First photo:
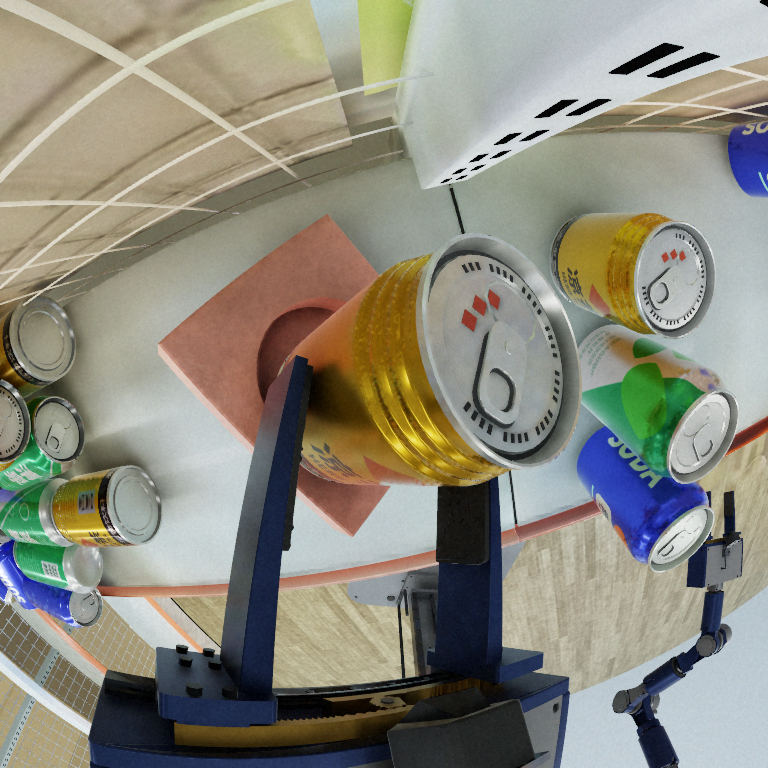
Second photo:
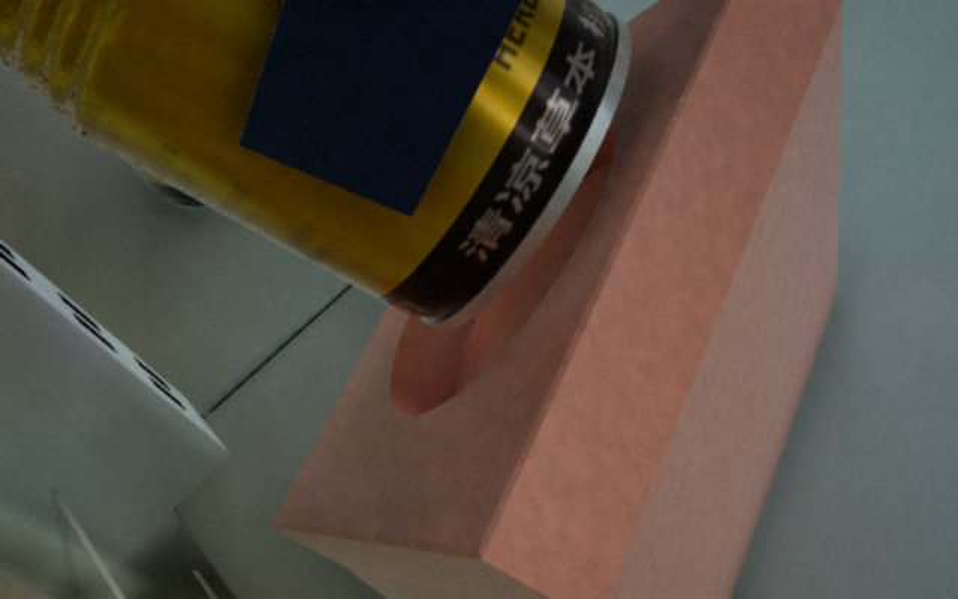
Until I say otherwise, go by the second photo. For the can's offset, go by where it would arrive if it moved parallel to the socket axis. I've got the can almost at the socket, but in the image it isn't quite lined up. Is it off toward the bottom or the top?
top
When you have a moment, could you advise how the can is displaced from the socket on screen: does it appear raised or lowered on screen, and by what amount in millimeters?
Raised, 15 mm
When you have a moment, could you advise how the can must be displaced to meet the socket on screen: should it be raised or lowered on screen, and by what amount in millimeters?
Lowered, 15 mm
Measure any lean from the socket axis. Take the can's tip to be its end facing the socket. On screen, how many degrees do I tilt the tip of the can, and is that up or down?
4°, down
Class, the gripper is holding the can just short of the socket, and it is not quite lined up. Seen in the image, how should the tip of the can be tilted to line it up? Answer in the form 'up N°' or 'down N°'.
down 4°
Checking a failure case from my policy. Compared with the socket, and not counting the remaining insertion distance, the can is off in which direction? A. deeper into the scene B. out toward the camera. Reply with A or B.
B
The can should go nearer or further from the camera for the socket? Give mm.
Further, 1 mm.
